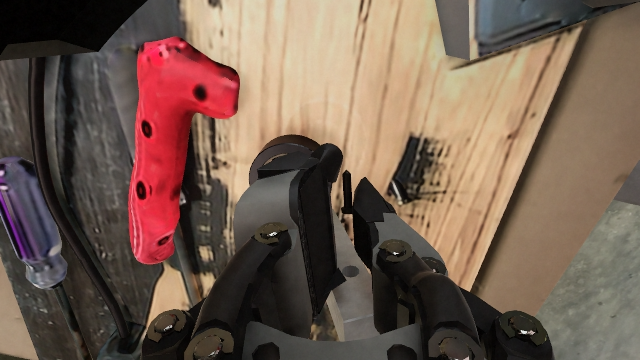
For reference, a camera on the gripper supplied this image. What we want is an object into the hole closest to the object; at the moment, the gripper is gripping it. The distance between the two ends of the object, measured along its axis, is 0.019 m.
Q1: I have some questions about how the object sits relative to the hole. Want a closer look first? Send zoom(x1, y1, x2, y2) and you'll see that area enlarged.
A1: zoom(240, 160, 400, 320)
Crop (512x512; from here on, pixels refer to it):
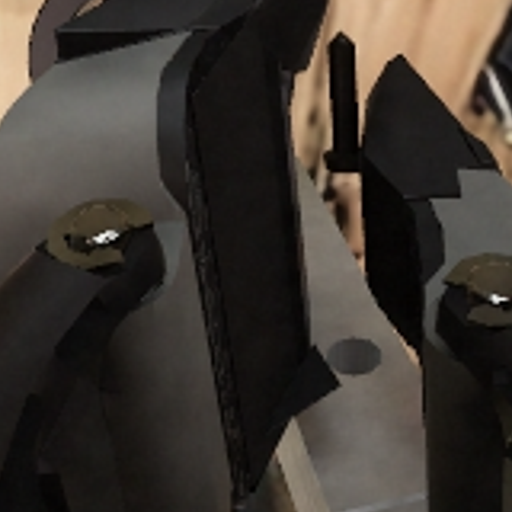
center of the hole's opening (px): (354,356)
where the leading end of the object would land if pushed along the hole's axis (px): (358,356)
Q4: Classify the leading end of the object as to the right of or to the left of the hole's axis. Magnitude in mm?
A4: 0.6 mm right
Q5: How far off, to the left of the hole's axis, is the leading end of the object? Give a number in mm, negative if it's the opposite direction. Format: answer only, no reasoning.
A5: -0.6
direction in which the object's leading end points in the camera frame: [0.07, 0.97, 0.24]
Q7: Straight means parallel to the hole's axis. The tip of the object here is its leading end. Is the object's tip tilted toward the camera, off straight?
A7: Yes.
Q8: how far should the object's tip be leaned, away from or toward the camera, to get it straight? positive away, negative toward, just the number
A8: +10°
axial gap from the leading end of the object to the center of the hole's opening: 32.0 mm
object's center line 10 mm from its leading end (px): (343,96)
